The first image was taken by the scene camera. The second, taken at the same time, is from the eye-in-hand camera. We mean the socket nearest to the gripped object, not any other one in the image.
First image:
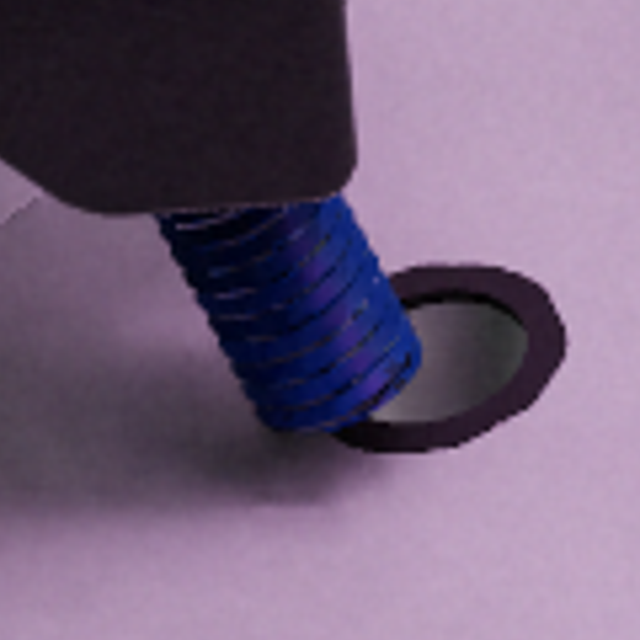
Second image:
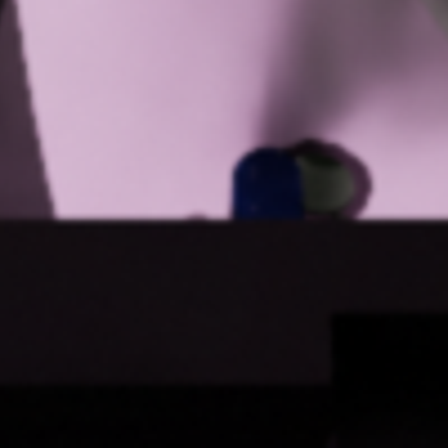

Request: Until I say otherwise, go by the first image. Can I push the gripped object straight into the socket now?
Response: No. Tilt the gripped object's back end 9.6° to the right and 9.9° toward the viewer, pivoting on its leading end. Move the gripped object 4.1 mm to the right and 4.9 mm away from the viewer. Then push it straight in.
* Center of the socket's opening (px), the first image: (430, 356)
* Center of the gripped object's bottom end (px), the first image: (341, 384)
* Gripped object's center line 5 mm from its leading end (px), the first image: (294, 294)
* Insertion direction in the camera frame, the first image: [0.23, 0.77, 0.59]
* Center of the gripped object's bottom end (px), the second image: (266, 178)
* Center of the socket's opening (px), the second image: (317, 185)
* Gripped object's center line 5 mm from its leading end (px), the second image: (266, 200)
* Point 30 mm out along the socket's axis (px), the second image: (281, 390)
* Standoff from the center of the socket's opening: 4.0 mm
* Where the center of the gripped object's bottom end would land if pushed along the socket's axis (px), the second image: (271, 155)
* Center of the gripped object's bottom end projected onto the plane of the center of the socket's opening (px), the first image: (361, 451)

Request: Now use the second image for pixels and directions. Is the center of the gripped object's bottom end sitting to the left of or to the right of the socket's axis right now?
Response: Left

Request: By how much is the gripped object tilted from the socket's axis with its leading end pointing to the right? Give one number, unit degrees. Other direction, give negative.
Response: -6.8

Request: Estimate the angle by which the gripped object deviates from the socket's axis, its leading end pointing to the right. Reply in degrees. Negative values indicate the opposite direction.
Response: -6.8
